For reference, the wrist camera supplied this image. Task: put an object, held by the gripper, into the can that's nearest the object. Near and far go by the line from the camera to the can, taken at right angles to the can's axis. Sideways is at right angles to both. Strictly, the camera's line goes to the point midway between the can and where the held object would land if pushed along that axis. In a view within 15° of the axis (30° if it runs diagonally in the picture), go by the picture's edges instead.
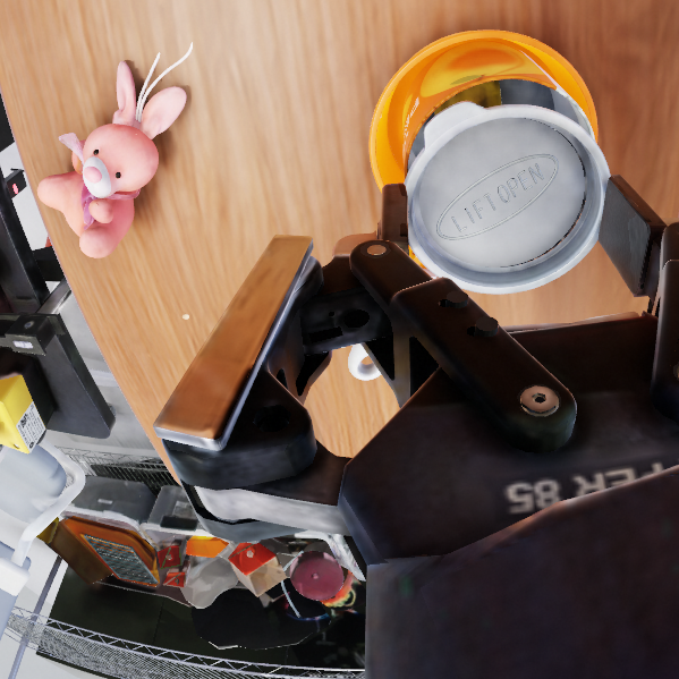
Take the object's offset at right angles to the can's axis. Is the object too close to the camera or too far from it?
Too far
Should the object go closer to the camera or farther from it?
Closer
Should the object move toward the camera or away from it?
toward
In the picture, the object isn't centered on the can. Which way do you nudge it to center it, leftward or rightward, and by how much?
Rightward, 3 mm
